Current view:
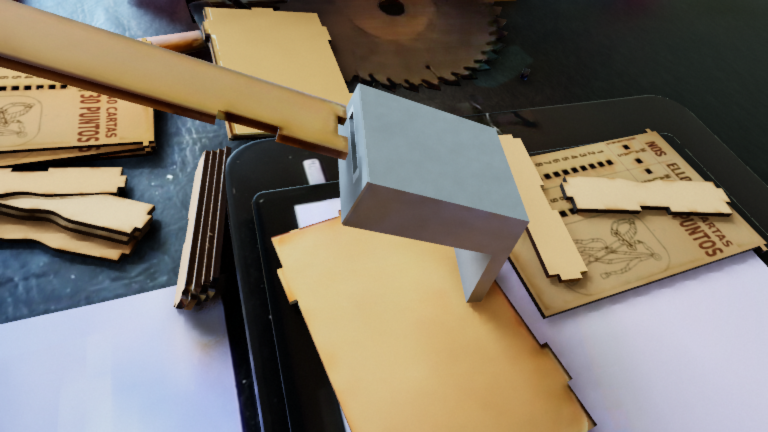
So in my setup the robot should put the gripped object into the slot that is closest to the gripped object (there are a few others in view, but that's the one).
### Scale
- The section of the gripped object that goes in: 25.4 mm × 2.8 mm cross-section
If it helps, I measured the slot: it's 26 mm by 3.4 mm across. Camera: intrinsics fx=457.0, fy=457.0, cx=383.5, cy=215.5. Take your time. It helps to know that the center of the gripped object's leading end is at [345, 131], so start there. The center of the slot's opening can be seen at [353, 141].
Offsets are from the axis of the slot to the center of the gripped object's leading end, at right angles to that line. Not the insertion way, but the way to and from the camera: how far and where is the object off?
2.5 mm too close to the camera
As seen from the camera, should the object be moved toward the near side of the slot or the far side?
far
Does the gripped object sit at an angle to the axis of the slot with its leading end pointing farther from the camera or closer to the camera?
Closer
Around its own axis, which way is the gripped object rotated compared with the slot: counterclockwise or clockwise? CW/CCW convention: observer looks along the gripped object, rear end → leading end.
Counterclockwise
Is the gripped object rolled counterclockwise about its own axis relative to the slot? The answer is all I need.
Yes
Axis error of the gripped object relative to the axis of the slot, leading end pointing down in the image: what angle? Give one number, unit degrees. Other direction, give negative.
1
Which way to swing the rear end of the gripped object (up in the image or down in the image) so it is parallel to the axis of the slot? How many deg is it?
Down, 1°
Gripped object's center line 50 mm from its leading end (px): [169, 79]
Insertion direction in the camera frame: [0.90, 0.19, 0.39]
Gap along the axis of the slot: 3.8 mm
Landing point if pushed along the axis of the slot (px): [357, 134]
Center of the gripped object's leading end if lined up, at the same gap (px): [341, 138]
